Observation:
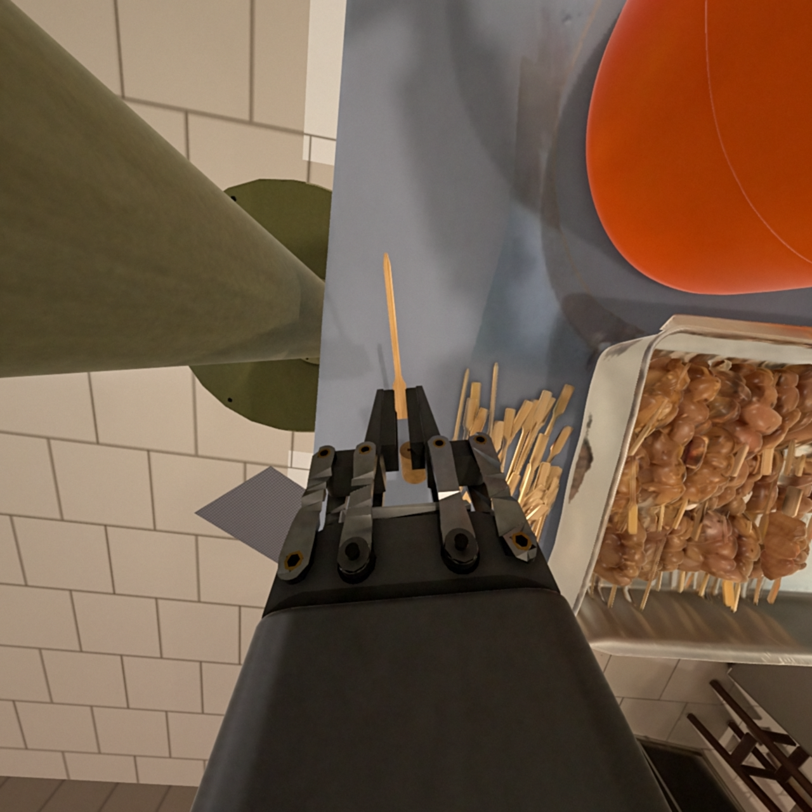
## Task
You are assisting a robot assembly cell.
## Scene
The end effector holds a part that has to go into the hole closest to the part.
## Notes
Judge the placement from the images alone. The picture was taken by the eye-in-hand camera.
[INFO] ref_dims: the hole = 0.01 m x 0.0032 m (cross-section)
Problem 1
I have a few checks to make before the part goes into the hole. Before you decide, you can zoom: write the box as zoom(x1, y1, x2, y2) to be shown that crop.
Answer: zoom(370, 380, 470, 480)
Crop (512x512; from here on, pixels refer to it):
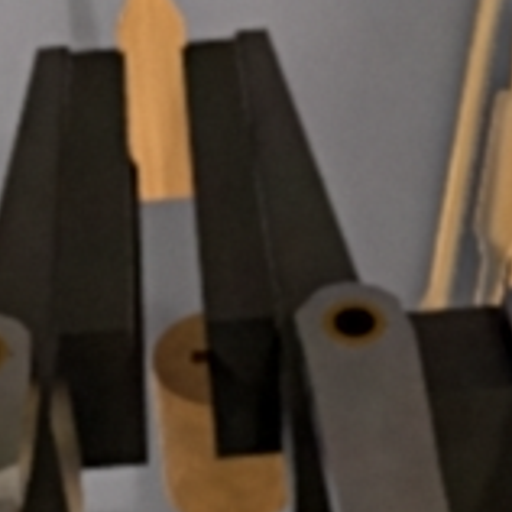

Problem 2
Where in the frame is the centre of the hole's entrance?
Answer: [221, 355]

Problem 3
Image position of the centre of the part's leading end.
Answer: [167, 194]

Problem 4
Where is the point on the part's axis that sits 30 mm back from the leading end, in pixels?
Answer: [149, 12]

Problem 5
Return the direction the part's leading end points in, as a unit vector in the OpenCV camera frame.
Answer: [0.08, 0.83, 0.55]

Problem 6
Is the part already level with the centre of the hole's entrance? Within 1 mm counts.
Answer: no

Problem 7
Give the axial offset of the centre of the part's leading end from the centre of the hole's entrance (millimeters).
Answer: 29 mm

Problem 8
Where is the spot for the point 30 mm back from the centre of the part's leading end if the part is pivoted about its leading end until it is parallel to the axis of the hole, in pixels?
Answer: [150, 12]

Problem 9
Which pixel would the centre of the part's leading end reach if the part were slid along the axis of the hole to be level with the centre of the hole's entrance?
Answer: [181, 342]

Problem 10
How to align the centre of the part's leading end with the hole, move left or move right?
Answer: right

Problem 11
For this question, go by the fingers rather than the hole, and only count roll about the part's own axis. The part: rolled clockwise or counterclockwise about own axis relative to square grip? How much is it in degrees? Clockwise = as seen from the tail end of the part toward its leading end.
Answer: clockwise, 0.9°

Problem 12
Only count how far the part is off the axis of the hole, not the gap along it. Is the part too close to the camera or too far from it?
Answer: Too far
